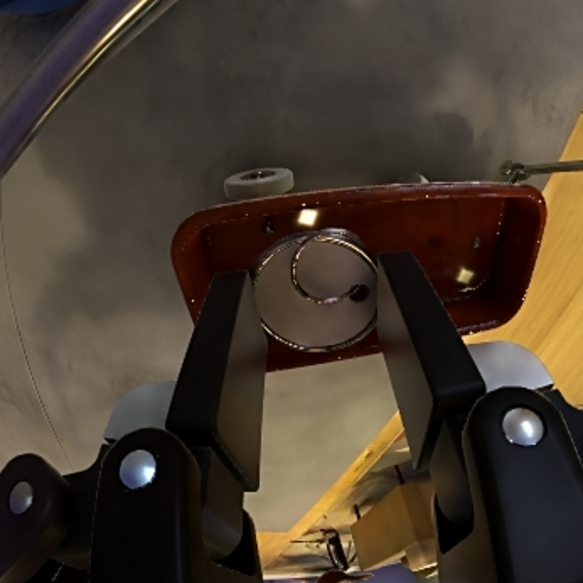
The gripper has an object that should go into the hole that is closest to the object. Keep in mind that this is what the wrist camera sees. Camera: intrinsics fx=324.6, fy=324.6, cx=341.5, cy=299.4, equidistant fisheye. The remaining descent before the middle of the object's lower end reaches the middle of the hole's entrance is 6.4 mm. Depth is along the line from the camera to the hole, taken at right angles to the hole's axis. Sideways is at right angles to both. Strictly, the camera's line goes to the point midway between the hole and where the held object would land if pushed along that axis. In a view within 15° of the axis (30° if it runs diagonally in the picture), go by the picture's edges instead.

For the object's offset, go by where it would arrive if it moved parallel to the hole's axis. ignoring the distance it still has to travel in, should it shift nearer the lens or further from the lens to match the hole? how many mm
further from the lens, 10.5 mm

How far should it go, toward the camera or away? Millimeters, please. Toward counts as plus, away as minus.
-10.5 mm

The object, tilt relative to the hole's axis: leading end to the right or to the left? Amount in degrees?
right, 5°

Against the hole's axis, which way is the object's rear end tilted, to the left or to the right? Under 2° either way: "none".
left

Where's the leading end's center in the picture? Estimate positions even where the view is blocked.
(320, 292)

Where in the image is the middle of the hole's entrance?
(387, 285)

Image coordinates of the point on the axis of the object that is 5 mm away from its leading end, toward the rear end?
(321, 305)

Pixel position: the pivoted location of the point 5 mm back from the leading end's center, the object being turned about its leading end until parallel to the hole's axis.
(323, 305)

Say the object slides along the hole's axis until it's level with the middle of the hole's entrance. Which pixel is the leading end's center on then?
(316, 277)
